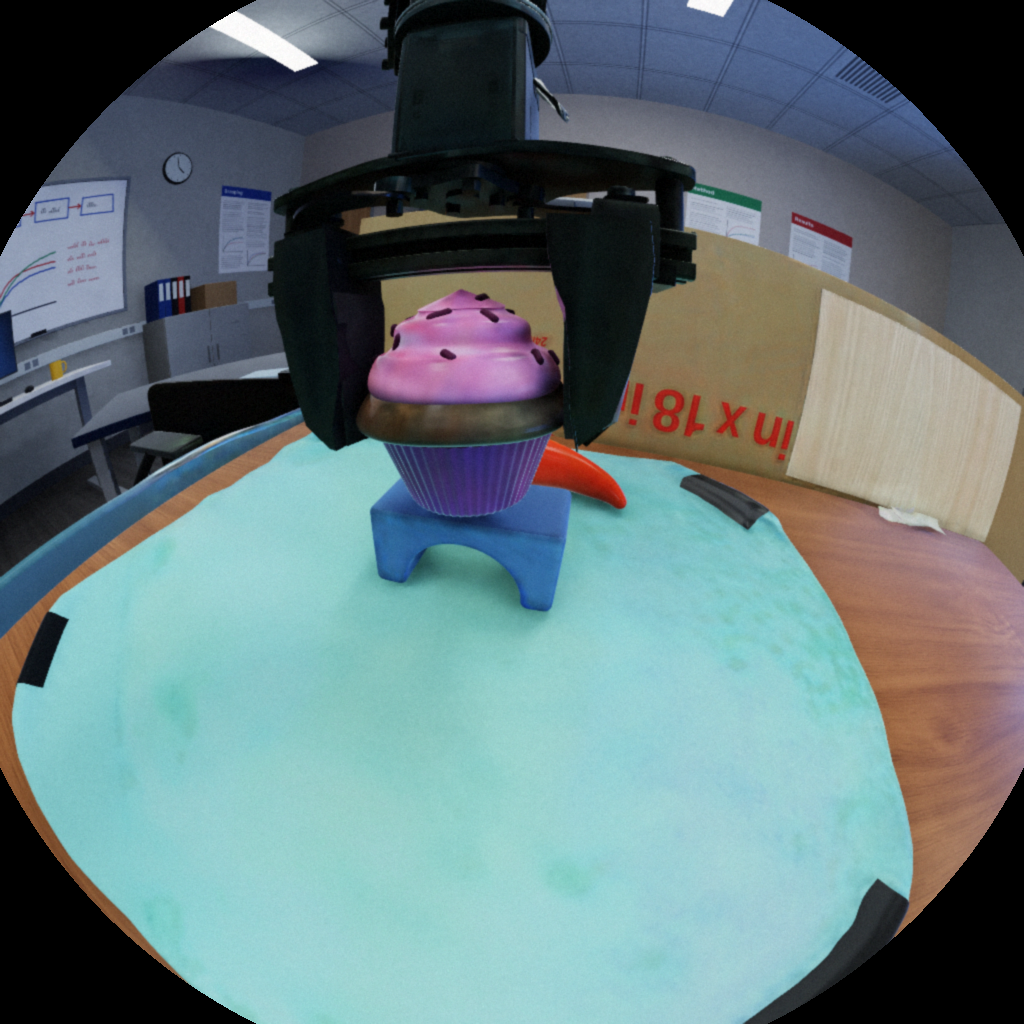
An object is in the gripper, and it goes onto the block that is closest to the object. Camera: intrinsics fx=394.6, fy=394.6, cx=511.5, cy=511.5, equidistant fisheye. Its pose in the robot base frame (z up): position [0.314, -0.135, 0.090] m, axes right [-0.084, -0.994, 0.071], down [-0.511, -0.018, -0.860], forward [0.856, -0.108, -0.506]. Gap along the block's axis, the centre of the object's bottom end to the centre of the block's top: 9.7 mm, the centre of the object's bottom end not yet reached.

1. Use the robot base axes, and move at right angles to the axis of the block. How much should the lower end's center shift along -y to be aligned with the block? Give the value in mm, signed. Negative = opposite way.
2
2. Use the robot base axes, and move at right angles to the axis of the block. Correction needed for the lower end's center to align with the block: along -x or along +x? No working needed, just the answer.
+x
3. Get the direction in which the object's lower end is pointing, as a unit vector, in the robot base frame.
[-0.01, -0.07, -1.00]
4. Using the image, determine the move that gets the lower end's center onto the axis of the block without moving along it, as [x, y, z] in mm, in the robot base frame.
[14.6, -1.9, 0.0]
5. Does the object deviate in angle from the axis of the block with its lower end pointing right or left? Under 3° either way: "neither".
Right
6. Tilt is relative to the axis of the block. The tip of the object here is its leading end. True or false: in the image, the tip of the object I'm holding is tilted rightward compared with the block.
True
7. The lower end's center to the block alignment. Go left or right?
Right
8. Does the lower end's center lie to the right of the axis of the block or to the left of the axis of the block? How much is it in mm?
2 mm left
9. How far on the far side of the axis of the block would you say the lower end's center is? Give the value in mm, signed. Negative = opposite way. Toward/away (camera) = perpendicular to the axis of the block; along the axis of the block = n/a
-15
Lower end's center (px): [470, 489]
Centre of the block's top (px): [476, 495]
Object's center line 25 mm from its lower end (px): [465, 396]
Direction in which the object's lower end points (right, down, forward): [0.00, 0.86, 0.51]
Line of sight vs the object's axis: 63.0°
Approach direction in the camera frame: [-0.07, 0.86, 0.51]
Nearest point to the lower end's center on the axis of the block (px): [477, 467]
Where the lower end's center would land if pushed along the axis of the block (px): [469, 520]
